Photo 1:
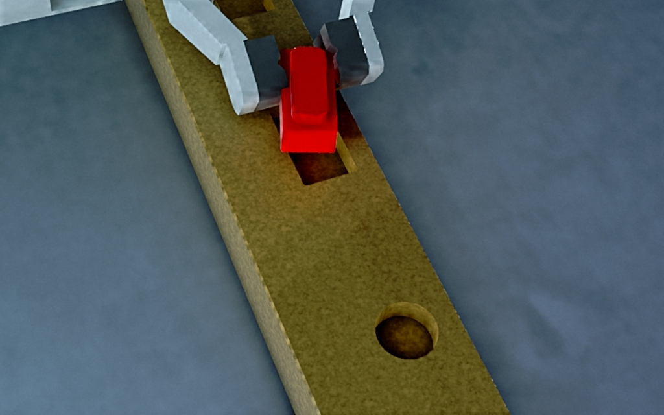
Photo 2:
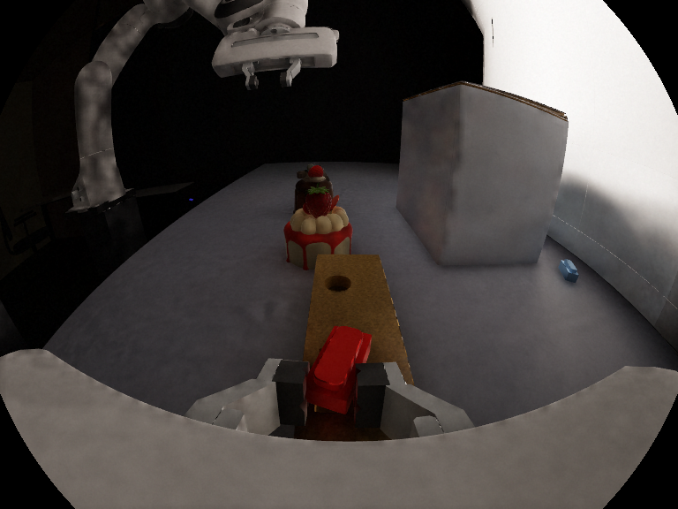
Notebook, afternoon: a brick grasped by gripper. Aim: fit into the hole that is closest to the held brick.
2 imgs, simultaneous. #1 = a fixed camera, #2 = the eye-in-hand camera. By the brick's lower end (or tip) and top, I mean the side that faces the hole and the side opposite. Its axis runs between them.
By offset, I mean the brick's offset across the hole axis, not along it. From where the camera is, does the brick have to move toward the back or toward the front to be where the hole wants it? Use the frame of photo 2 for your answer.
back

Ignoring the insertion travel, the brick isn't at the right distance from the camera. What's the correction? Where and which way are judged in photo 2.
Move it farther from the camera.

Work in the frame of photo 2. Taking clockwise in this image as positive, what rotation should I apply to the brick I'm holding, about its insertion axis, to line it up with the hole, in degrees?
-20°

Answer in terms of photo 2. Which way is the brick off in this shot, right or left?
It's off to the right.

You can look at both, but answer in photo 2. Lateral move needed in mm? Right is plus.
-0.7 mm

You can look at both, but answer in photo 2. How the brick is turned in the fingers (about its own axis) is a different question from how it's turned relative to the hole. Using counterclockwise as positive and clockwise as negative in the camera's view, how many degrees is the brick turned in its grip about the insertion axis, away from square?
-19°

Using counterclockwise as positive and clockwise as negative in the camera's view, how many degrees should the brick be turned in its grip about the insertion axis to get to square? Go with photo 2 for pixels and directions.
+19°

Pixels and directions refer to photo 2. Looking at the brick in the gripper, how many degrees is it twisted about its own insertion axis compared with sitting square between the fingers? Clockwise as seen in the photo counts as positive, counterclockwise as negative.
19°
